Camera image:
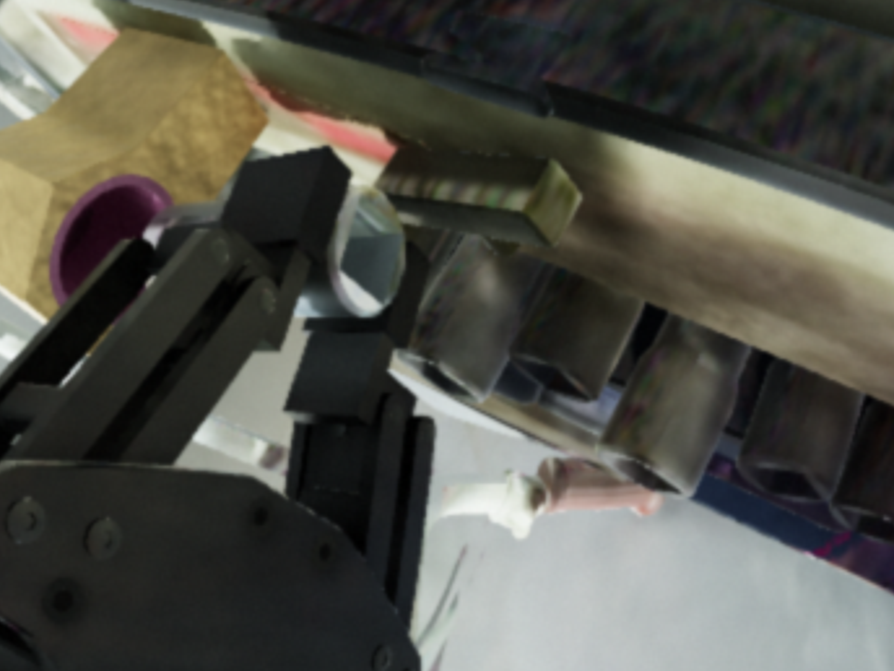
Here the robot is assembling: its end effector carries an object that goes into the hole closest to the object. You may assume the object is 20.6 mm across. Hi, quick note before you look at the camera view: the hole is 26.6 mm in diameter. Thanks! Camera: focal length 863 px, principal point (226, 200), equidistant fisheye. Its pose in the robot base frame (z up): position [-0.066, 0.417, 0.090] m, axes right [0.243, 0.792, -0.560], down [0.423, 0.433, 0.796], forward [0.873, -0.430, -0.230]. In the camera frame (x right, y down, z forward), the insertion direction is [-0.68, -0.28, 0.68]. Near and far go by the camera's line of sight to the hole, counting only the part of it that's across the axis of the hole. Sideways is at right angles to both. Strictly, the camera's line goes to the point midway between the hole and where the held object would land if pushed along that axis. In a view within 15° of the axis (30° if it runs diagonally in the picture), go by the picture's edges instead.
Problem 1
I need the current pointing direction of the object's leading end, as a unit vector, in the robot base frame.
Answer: [0.48, -0.83, 0.29]

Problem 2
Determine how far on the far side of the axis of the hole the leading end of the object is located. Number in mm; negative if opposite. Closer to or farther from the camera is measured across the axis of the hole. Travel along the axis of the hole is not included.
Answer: 8

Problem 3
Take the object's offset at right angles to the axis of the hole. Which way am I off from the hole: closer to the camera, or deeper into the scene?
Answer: Deeper into the scene.

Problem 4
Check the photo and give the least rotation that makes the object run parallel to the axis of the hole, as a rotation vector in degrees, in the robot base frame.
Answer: [16, 5, -12]

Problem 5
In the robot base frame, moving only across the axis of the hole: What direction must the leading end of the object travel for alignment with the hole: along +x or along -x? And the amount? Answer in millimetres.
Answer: -x, 7 mm

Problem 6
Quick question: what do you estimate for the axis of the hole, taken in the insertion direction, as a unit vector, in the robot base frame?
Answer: [0.31, -0.95, 0.00]

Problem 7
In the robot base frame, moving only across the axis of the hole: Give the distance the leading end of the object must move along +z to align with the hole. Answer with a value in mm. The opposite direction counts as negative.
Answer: 6

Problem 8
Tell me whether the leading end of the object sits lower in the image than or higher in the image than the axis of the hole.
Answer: higher

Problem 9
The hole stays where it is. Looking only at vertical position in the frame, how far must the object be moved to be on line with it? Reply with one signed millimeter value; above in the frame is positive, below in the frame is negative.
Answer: -5 mm

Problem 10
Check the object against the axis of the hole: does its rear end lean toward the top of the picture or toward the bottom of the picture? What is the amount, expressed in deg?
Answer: up, 19 deg

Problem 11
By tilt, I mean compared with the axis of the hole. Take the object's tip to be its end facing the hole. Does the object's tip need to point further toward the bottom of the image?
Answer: No

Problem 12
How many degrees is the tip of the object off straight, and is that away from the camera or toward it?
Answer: 9°, away from the camera

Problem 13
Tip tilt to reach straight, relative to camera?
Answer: 9° toward the camera.
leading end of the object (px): (179, 258)
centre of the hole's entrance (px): (117, 252)
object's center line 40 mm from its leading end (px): (346, 252)
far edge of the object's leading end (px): (216, 275)
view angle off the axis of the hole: 42 deg
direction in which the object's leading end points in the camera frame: [-0.70, 0.07, 0.71]
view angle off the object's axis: 42 deg
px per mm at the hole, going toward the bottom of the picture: 5.2
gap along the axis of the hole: 7 mm
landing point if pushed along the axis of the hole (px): (155, 246)
